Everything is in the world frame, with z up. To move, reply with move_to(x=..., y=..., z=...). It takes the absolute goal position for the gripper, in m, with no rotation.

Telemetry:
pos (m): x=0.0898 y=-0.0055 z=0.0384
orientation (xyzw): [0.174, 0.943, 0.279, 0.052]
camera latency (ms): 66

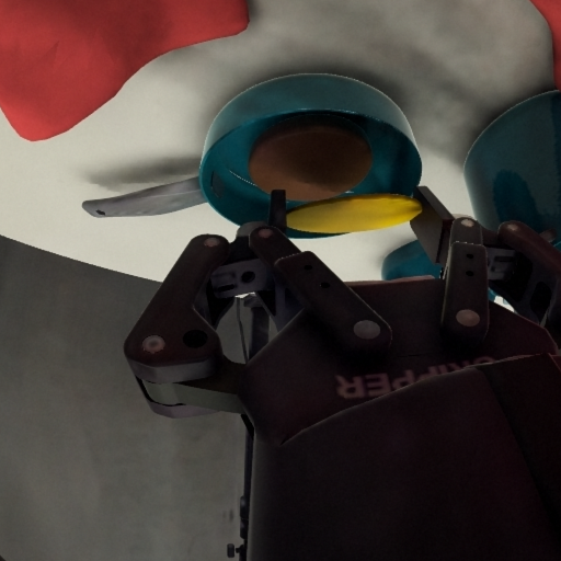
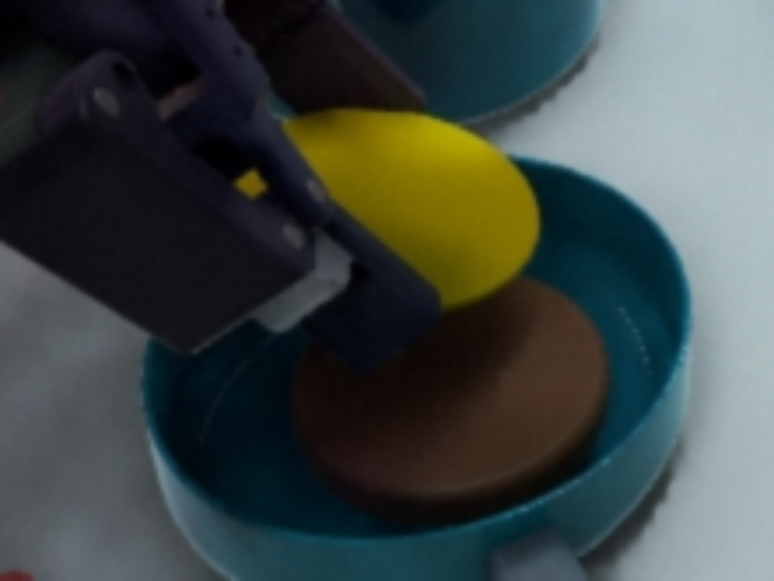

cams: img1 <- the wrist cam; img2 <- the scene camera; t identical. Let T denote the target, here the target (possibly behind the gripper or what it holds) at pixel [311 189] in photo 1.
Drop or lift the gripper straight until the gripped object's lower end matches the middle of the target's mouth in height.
move_to(x=0.0898, y=-0.0055, z=0.0200)
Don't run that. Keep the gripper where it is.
move_to(x=0.0898, y=-0.0055, z=0.0384)
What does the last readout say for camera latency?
66 ms
